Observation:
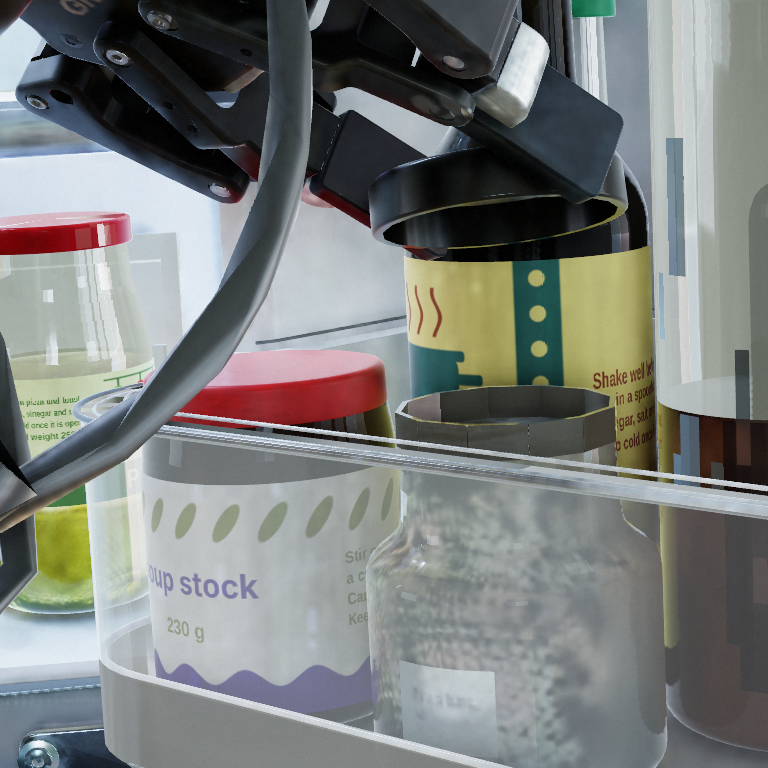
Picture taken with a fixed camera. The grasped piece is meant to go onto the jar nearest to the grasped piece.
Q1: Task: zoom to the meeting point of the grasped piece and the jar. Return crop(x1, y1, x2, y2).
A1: crop(310, 150, 680, 520)
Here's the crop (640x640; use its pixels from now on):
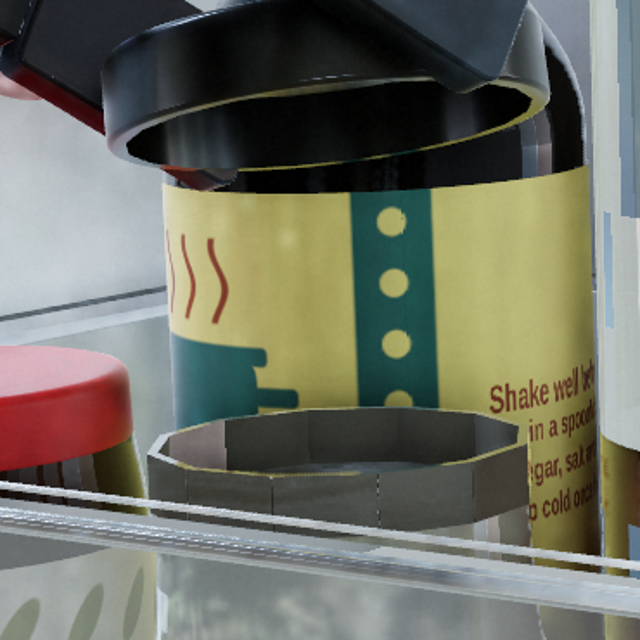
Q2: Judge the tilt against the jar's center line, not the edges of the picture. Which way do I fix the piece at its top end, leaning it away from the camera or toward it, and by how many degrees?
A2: Toward the camera, 16°
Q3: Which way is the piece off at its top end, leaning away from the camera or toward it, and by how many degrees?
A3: Away from the camera, 16°
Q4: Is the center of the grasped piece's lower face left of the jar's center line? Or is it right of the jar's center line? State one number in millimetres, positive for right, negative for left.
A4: -0.1
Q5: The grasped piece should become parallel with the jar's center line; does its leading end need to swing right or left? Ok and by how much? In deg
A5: 4° left
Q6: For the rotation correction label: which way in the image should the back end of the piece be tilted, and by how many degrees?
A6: Right, 4°
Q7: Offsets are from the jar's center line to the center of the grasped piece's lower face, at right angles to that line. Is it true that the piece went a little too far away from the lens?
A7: No
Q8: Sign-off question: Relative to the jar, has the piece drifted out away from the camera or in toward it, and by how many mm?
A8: In toward the camera, 3.7 mm
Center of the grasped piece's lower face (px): [328, 127]
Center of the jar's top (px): [339, 437]
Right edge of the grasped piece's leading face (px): [550, 102]
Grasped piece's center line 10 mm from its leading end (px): [320, 53]
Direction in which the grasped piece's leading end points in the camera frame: [0.10, 0.99, -0.11]
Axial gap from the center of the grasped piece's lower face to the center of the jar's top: 42.5 mm
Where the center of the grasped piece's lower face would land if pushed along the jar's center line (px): [339, 442]
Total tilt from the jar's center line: 16°
